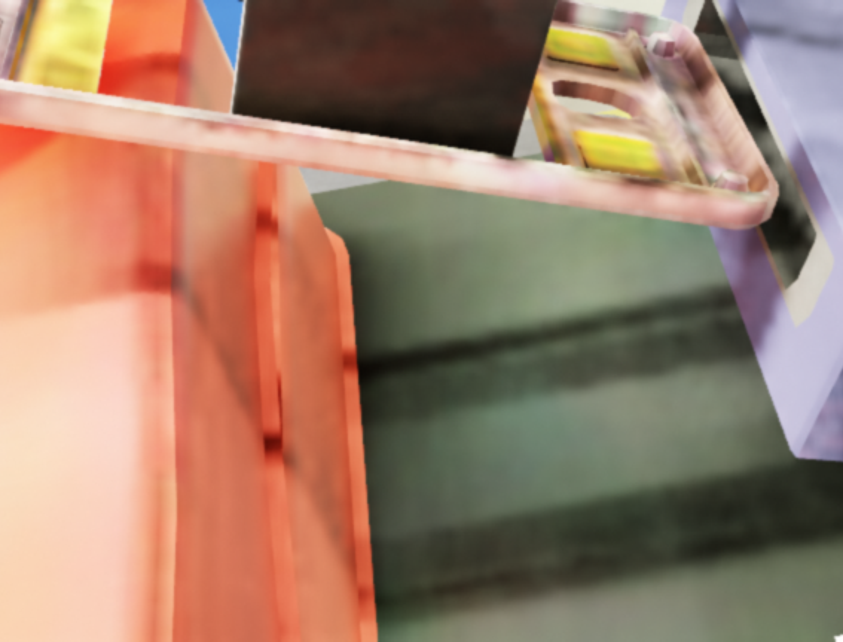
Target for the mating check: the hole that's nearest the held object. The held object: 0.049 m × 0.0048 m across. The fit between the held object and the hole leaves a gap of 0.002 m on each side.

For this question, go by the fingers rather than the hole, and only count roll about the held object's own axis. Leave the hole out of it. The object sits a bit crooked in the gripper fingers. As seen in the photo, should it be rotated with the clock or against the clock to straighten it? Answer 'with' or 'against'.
with

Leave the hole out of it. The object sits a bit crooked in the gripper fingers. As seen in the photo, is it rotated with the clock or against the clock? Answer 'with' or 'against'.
against

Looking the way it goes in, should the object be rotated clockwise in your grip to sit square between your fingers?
Yes

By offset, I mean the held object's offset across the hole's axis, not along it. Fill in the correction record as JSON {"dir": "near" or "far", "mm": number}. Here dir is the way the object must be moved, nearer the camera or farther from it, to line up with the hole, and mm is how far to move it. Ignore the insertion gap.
{"dir": "near", "mm": 1.9}

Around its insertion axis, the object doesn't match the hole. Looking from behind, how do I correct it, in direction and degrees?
Clockwise by 6°

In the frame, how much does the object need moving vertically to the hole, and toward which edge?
1.0 mm, toward the bottom edge
